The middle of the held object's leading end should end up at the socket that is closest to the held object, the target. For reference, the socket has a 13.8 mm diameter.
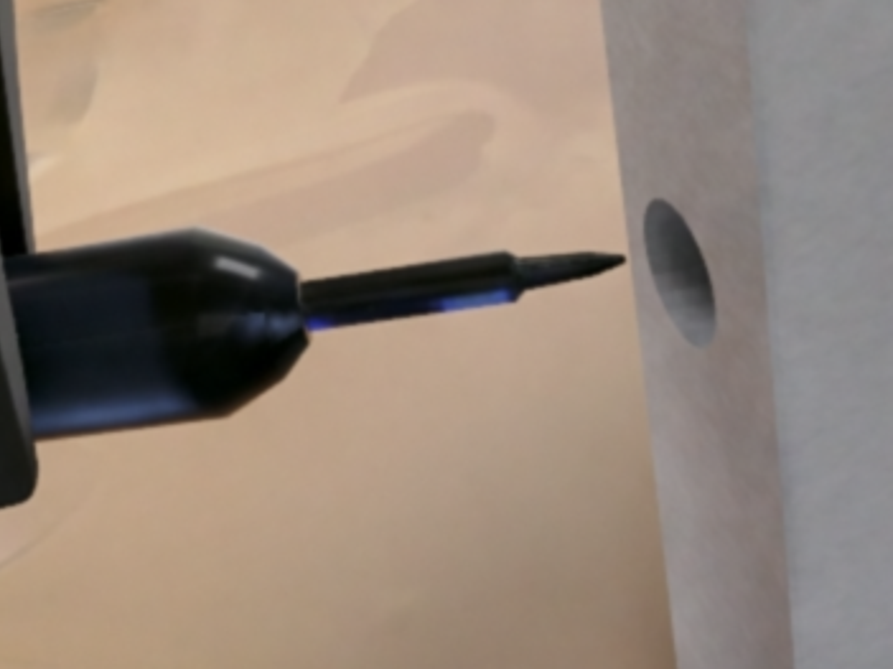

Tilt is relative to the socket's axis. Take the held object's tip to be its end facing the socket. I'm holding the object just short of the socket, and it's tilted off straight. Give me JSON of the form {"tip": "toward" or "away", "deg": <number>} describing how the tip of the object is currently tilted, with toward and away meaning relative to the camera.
{"tip": "toward", "deg": 10}
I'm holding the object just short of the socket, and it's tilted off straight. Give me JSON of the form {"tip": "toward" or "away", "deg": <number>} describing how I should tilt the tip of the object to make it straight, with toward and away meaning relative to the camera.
{"tip": "away", "deg": 10}
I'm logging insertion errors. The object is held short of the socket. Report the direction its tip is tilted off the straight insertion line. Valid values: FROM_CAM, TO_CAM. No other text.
TO_CAM
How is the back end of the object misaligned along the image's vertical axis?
Tilted up
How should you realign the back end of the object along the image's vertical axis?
Tilt it down
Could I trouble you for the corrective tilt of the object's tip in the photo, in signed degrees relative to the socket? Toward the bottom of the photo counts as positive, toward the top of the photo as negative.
-5°
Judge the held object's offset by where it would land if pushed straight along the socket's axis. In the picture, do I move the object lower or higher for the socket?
Move it lower in the picture.
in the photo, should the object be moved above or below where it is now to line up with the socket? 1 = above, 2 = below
2
